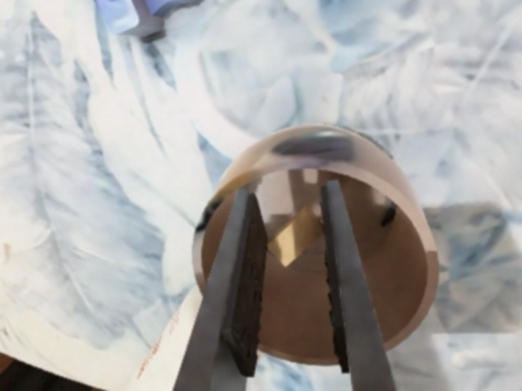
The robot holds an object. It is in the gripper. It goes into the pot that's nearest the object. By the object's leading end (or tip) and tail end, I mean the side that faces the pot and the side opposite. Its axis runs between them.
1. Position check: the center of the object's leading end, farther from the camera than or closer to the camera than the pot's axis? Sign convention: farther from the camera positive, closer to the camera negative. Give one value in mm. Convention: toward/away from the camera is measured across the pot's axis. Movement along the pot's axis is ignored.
-20.7
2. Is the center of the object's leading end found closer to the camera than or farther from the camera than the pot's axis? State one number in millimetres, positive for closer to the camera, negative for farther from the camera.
+20.7
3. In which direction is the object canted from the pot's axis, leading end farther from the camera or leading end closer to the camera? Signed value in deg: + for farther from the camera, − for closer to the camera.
+11
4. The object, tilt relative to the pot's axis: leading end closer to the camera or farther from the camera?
Farther
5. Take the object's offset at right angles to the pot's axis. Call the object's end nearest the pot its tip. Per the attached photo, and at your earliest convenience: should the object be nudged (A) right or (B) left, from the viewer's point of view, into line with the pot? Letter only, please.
A
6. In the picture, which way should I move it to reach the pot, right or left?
right
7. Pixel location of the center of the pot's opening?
(309,273)
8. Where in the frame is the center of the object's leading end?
(296,232)
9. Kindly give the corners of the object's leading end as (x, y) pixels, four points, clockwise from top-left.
(268,239), (306,205), (325,225), (286,259)
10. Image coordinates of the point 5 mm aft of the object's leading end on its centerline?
(295,238)
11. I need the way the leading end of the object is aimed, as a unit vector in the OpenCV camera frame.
[0.10, -0.08, 0.99]
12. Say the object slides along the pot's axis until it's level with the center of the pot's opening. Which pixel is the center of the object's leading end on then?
(297,226)
